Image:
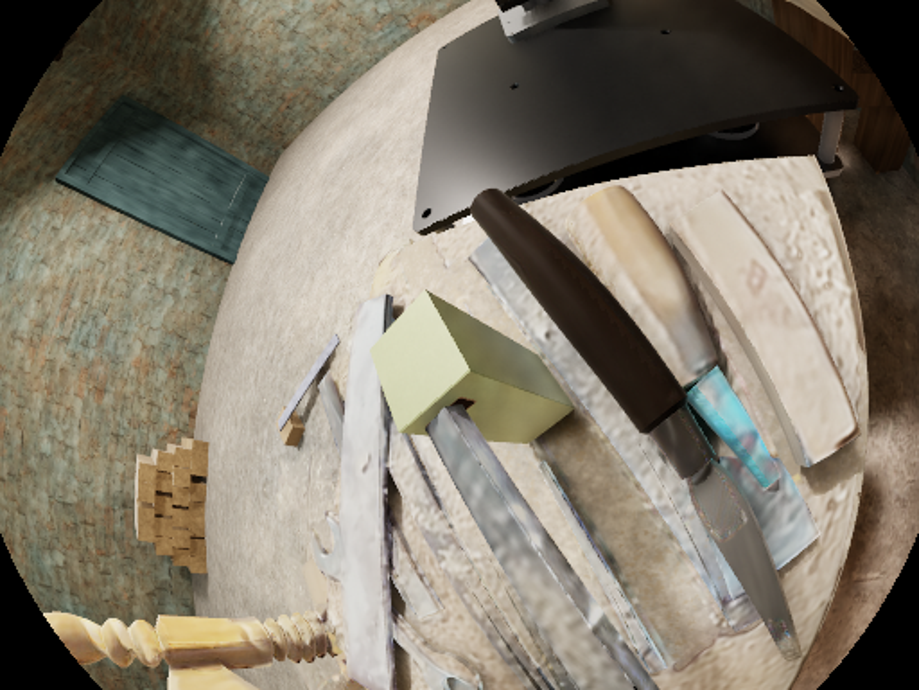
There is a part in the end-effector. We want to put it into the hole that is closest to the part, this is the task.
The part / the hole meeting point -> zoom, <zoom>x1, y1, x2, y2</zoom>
<zoom>330, 370, 540, 580</zoom>
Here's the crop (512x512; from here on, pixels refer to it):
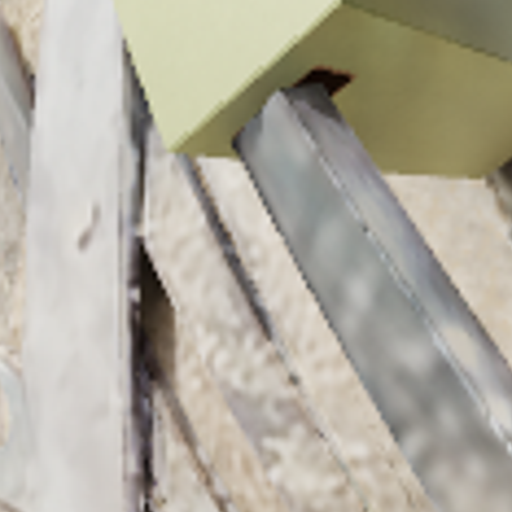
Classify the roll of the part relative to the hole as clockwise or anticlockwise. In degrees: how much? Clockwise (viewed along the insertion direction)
anticlockwise, 15.7 deg
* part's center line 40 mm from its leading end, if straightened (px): (406, 382)
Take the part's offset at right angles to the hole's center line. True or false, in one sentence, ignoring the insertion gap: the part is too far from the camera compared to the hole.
False, it is not too far from the camera.
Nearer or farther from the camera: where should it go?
farther
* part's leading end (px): (272, 109)
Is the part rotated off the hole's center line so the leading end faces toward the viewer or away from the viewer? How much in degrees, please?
toward, 2.3 deg
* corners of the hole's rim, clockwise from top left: (236, 134), (315, 67), (354, 77), (278, 139)
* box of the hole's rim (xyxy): [236, 67, 354, 139]
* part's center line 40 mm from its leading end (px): (432, 369)
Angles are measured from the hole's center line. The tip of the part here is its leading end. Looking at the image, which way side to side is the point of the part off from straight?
Left
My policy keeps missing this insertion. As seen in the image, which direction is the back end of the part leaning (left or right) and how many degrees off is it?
Right, 5.0 degrees
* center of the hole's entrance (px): (295, 105)
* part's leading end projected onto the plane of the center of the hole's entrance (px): (270, 105)
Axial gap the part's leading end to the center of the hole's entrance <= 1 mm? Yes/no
yes
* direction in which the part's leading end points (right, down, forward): [-0.49, -0.70, 0.53]
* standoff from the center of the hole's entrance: 0.7 mm
